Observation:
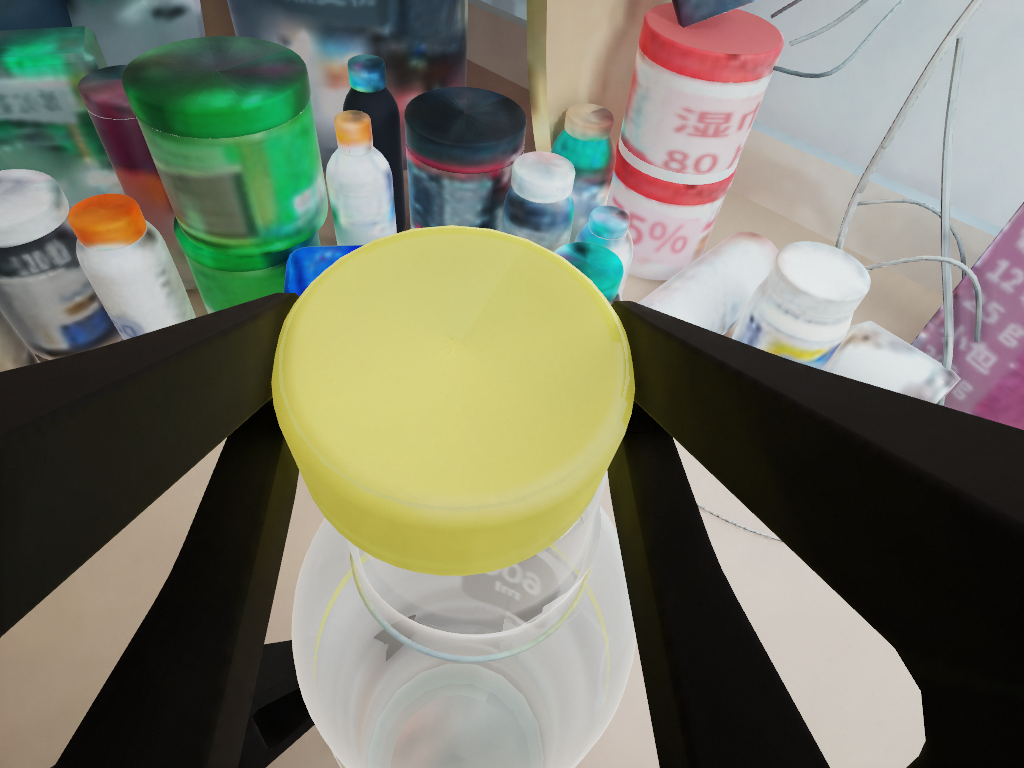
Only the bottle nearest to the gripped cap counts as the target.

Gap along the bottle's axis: 4.4 mm
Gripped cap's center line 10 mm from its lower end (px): [457, 385]
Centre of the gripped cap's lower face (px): [456, 425]

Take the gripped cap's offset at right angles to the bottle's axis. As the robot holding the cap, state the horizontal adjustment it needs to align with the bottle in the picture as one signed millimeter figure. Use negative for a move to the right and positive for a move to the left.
-3.3 mm

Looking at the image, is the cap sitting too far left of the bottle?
Yes
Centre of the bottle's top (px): [479, 444]
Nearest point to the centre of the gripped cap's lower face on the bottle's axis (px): [481, 425]
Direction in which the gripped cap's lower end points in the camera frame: [-0.09, 0.55, 0.83]

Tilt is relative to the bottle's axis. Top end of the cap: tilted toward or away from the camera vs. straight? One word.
toward
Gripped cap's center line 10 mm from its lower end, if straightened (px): [457, 376]
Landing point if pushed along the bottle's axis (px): [456, 443]
